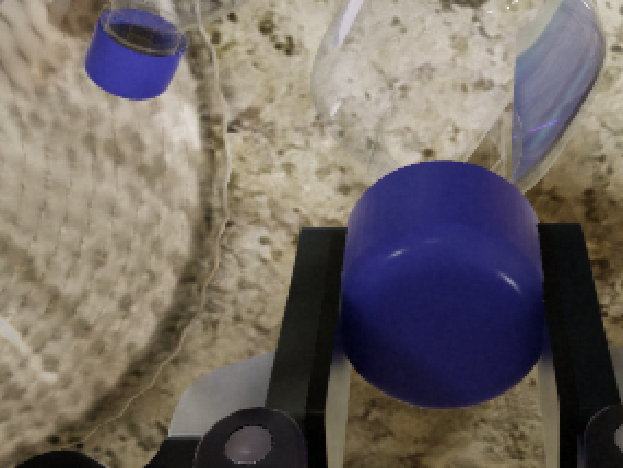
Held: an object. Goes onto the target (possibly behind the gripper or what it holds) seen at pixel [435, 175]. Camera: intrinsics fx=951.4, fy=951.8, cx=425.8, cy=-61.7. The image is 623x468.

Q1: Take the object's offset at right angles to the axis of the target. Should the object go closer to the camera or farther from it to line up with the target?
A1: Farther
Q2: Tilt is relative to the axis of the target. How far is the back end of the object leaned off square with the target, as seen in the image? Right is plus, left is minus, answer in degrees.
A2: 5°
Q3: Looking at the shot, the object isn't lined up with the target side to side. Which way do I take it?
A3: Left
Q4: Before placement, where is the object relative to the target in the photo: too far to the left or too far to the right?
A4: It's too far to the right.
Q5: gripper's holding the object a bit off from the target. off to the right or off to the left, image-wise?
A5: to the right
